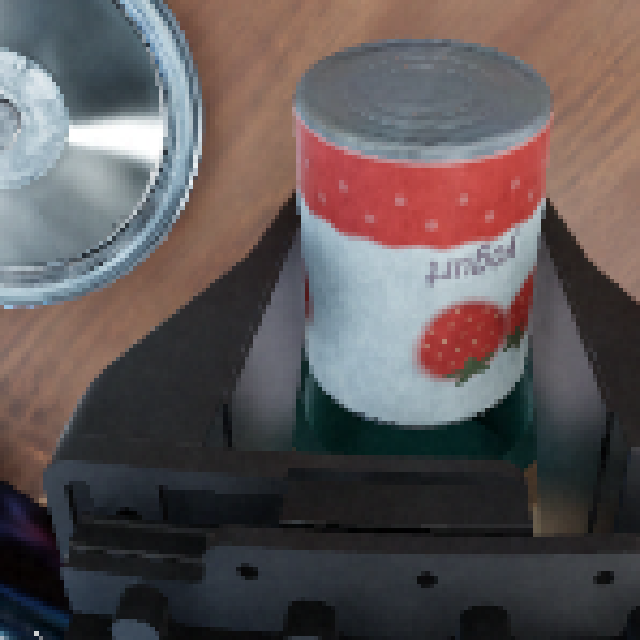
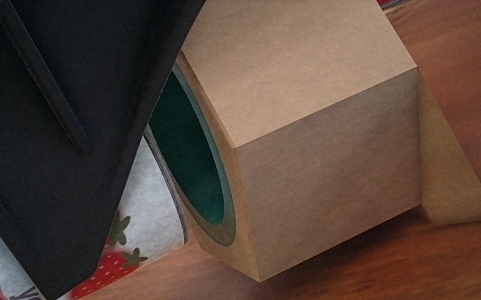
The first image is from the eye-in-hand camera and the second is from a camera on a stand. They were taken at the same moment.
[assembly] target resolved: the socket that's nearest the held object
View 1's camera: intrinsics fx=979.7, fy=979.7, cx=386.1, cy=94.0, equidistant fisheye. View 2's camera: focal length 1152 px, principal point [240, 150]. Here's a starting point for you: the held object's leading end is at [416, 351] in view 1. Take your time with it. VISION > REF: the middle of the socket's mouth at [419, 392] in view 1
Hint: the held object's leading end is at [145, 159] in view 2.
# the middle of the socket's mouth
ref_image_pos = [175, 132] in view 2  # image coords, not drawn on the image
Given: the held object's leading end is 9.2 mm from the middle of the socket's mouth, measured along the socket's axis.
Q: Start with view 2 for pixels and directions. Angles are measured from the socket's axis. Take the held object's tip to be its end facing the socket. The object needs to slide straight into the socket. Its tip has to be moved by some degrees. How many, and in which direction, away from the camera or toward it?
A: 2 degrees, away from the camera.
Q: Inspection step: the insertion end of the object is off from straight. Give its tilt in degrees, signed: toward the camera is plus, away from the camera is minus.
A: 2°
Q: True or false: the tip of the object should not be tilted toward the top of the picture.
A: True
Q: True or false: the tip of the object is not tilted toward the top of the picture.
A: False
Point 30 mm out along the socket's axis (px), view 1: [420, 287]
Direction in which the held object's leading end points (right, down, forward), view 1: [-0.01, 0.89, 0.45]
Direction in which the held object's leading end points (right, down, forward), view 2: [0.87, -0.43, 0.23]
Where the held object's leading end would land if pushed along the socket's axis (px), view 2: [179, 143]
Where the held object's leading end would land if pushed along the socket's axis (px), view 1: [416, 382]
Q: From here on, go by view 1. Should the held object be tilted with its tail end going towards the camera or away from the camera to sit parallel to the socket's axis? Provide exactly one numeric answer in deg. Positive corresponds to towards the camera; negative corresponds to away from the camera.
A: 3
